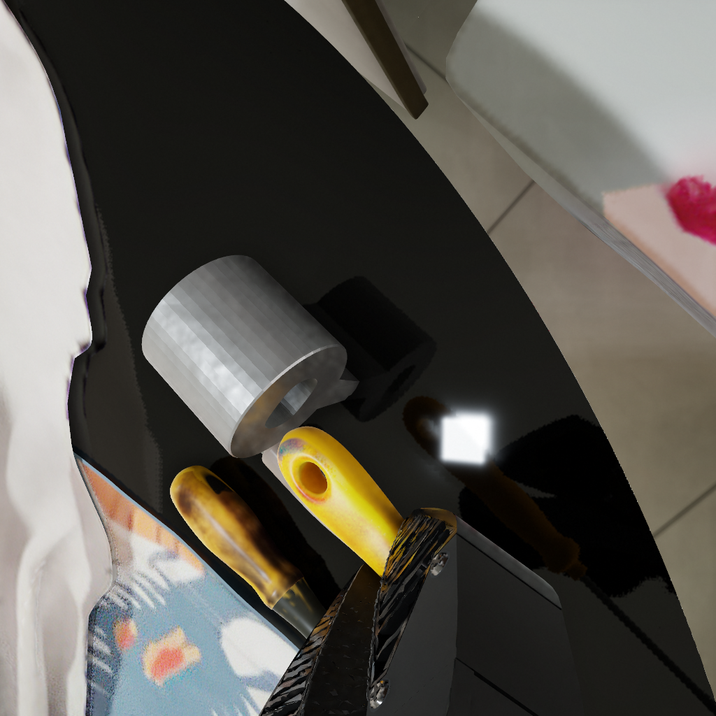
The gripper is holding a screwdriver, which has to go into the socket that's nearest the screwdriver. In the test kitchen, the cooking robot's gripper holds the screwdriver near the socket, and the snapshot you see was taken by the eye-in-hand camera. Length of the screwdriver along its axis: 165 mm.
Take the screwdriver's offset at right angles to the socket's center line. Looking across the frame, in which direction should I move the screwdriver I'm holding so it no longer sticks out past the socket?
To the right.
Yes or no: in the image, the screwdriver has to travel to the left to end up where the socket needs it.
No
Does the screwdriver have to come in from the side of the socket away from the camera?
No
